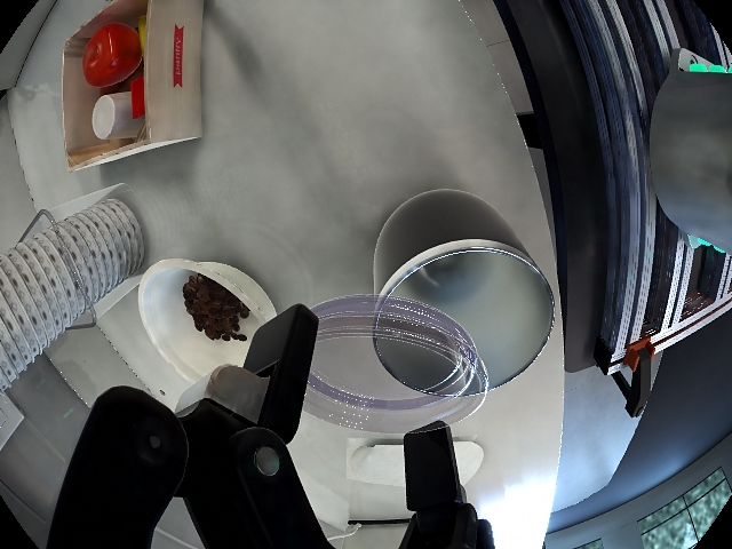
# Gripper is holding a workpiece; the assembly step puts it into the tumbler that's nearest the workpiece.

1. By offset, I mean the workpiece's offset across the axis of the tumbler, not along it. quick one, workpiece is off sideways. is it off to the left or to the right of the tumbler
to the left
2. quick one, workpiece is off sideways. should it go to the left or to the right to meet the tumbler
to the right
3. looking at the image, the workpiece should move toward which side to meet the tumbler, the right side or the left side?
the right side
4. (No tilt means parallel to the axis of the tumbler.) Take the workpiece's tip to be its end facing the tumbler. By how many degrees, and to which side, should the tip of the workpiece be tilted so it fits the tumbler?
3° to the left
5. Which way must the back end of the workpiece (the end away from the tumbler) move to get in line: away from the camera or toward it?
Toward it
